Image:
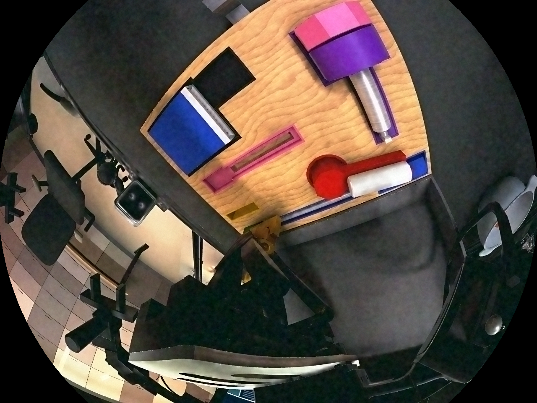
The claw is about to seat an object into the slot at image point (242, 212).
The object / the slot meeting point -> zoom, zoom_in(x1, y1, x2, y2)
zoom_in(210, 150, 350, 290)
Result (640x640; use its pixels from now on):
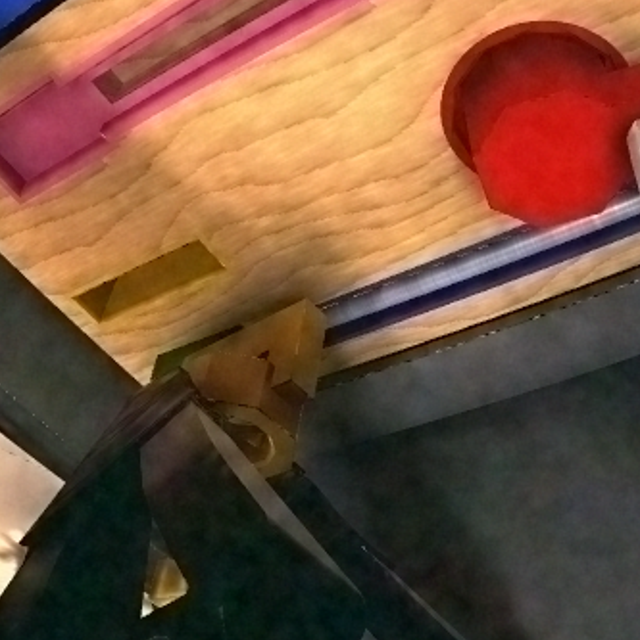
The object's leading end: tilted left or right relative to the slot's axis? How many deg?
1° right
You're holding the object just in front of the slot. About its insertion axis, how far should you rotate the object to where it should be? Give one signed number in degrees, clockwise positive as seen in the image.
+6°
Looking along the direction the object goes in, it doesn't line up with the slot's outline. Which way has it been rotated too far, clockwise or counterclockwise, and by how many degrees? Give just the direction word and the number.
counterclockwise 6
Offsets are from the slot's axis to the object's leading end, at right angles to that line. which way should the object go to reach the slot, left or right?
left
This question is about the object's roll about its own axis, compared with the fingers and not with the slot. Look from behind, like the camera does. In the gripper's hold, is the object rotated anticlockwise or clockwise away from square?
It's rotated anticlockwise by 5 degrees.
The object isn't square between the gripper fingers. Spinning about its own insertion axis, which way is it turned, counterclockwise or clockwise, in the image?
counterclockwise
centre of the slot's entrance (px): [145, 284]
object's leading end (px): [252, 338]
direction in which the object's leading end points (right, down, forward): [0.17, -0.64, 0.75]
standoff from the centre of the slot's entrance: 9.9 mm
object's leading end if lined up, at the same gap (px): [134, 316]
